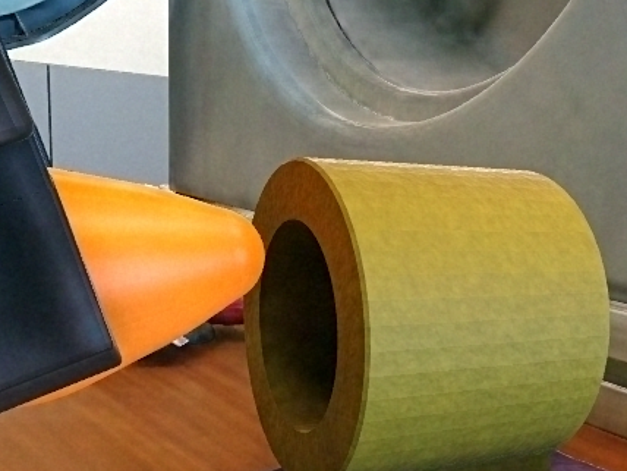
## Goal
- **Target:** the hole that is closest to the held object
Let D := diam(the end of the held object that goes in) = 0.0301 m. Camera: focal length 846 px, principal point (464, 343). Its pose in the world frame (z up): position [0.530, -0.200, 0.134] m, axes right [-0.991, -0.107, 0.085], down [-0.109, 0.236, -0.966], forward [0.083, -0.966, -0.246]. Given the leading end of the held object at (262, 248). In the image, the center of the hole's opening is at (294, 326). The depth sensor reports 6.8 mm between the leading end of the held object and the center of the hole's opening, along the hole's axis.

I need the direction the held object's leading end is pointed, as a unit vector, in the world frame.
[-0.79, -0.59, 0.16]
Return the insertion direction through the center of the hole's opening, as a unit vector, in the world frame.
[-0.79, -0.62, 0.00]
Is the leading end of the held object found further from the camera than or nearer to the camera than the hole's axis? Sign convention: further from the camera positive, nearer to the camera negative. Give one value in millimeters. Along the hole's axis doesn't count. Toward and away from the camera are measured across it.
-5.2
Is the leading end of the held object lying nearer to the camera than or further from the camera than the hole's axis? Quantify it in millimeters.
nearer, 5.2 mm
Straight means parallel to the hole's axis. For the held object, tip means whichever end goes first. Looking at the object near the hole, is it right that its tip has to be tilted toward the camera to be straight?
No
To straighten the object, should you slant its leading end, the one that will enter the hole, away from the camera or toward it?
away
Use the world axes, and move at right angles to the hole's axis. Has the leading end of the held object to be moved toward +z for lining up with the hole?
no
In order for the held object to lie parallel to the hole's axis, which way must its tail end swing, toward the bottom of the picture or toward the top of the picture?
up
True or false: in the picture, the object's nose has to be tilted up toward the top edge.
False
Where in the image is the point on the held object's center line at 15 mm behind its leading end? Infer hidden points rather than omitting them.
(164, 263)
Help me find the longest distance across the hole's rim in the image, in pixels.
214 px
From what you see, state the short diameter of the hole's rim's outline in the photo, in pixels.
77 px
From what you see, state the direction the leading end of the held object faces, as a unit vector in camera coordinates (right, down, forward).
[0.86, -0.21, 0.46]
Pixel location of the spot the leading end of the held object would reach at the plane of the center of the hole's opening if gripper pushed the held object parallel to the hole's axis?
(302, 248)
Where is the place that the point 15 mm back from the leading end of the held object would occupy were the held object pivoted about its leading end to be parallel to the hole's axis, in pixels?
(164, 248)
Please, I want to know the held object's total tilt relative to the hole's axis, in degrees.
9°
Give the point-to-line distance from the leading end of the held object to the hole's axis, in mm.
13.9 mm
